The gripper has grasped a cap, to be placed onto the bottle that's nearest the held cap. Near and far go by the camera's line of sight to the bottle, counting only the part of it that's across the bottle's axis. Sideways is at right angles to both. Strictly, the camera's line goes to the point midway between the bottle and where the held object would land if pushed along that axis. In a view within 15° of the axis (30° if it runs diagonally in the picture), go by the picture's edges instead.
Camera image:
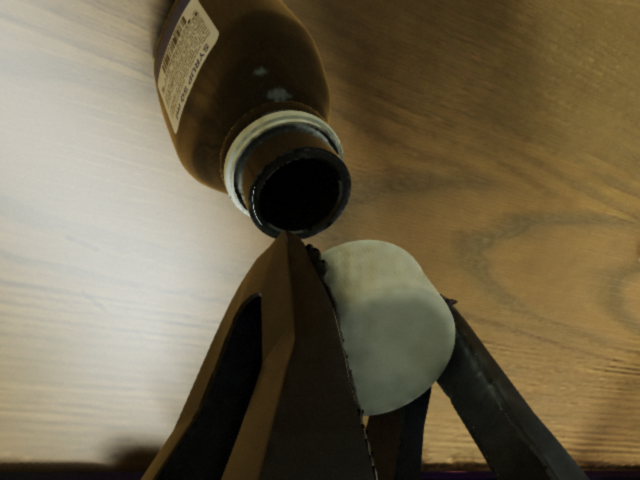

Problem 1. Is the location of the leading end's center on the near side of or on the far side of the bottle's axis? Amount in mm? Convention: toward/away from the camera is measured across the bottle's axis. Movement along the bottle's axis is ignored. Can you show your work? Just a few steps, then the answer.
Leading end at (354, 306), bottle at (301, 197)
Gap along the axis ≈ 30.8 mm
Pushed straight on, it lands at (306, 220)
Its miss has a component of 23.1 px to the far side
Scale that way ≈ 3.51 px/mm
Offset = 23.1 / 3.51 = 6.6 mm
Answer: far side, 6.6 mm
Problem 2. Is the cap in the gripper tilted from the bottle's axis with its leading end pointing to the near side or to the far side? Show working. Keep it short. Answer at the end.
If it were straight, the cap would be seen about 47° from end-on
It's seen about 39° from end-on
Its rear end leans 47 - 39 = 8° to the near side, so its leading end points to the far side
Answer: far side
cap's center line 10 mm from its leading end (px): (371, 336)
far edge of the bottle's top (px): (321, 233)
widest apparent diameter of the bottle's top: 108 px
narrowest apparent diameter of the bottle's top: 87 px
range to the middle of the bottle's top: 14.6 cm
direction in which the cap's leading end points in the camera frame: [-0.27, -0.47, 0.84]
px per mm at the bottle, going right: 4.5
